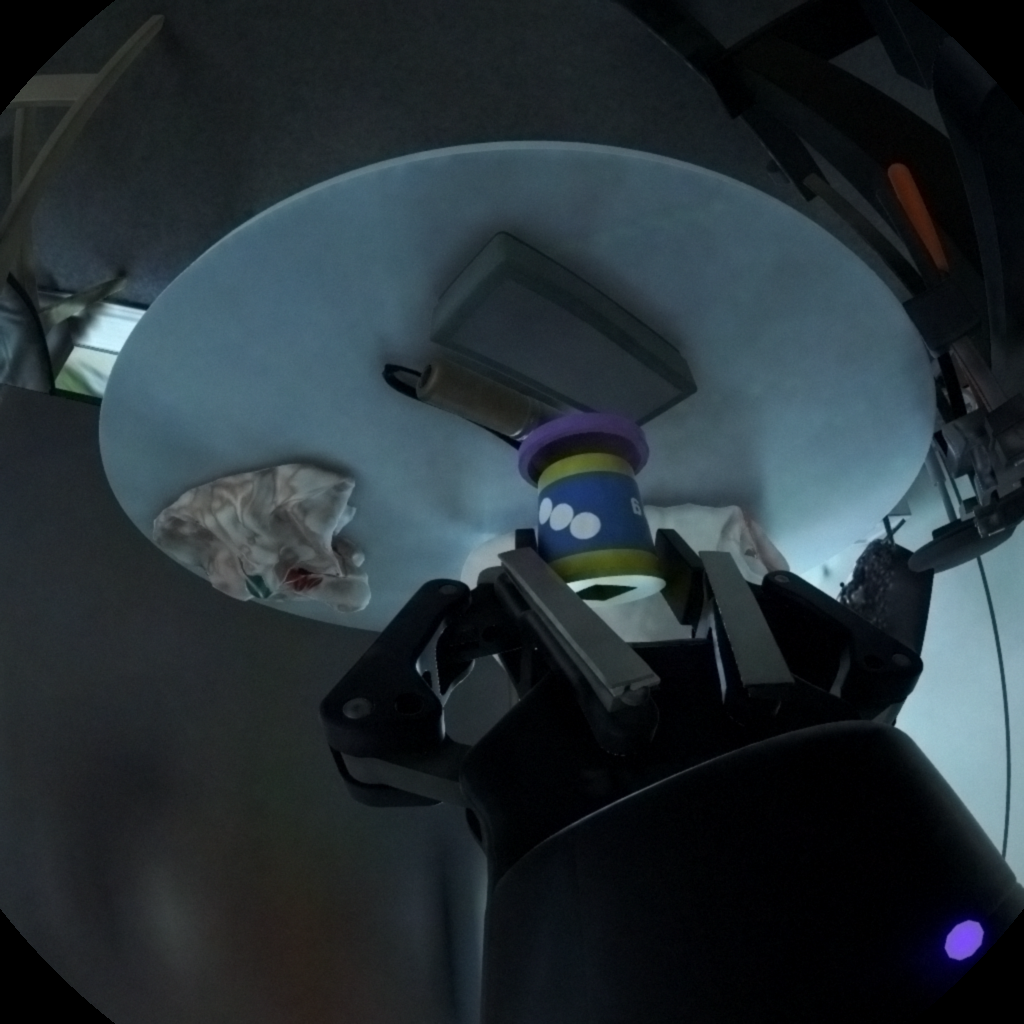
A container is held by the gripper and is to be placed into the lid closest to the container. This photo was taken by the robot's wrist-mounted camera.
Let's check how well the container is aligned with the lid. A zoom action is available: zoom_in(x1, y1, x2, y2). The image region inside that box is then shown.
zoom_in(460, 370, 750, 660)
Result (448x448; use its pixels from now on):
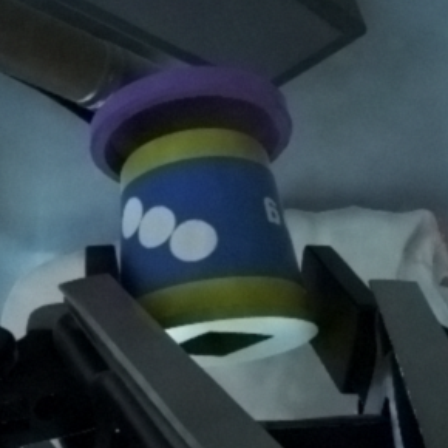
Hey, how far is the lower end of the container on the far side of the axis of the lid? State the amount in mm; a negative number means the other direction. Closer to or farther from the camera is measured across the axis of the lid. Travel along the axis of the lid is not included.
6
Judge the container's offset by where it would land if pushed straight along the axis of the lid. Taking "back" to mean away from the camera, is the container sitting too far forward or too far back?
too far back
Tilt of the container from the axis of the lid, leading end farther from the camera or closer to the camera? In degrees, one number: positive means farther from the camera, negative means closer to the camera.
-1
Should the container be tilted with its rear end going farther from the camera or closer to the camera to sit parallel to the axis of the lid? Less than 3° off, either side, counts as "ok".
ok
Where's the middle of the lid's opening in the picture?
[192, 146]
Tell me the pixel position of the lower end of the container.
[193, 165]
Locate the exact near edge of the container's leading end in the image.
[188, 127]
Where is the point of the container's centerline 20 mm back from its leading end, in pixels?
[203, 237]
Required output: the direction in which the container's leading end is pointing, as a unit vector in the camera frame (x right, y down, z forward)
[-0.05, -0.91, 0.41]
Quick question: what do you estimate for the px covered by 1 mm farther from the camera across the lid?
2.0
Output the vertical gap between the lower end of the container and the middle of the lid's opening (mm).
2
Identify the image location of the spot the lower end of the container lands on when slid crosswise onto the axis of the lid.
[193, 154]
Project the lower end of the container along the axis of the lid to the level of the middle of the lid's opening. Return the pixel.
[192, 158]
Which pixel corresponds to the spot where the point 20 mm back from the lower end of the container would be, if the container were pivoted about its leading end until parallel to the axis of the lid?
[202, 236]
